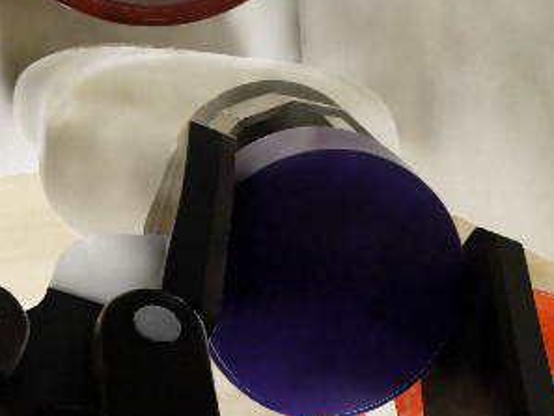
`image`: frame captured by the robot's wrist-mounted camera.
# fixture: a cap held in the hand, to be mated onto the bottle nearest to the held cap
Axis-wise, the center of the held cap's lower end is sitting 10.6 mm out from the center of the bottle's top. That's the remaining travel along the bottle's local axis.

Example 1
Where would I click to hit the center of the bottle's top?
(298, 208)

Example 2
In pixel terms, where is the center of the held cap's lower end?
(311, 254)

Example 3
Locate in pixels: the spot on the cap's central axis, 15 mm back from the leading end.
(329, 284)

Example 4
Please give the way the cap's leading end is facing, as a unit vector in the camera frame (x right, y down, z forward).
[-0.15, -0.20, 0.97]

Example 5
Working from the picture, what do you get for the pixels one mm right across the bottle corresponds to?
5.7

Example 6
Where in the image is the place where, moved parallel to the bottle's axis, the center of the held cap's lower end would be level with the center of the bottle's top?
(292, 239)

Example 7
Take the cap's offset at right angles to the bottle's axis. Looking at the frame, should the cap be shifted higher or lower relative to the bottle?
Higher

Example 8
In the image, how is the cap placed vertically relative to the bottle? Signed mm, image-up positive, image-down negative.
-5.3 mm

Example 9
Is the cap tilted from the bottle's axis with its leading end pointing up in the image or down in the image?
Up

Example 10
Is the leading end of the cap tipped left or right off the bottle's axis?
Right
